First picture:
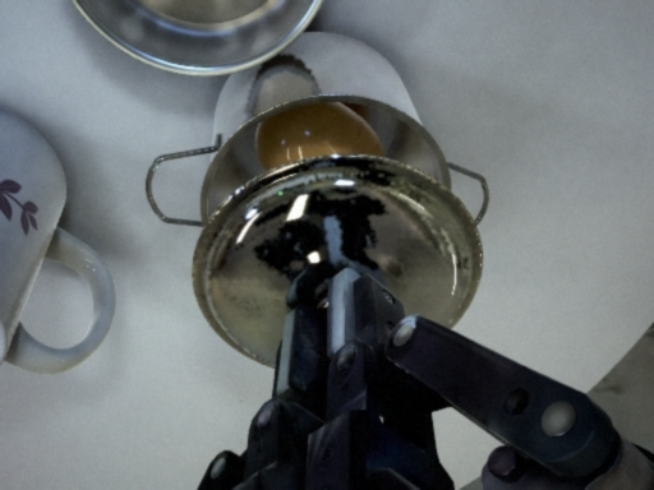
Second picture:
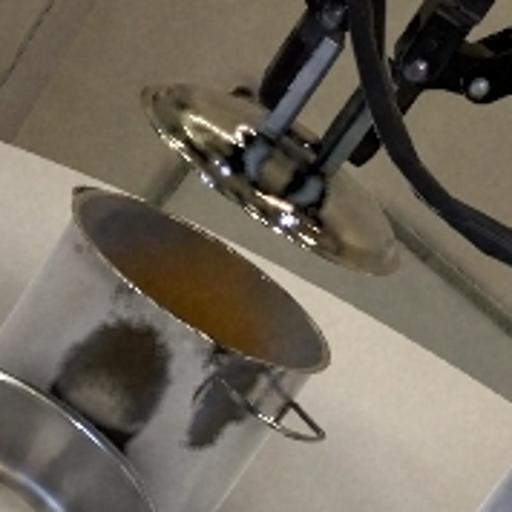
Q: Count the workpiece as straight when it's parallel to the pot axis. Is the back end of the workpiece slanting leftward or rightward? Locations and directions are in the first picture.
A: It slants leftward.
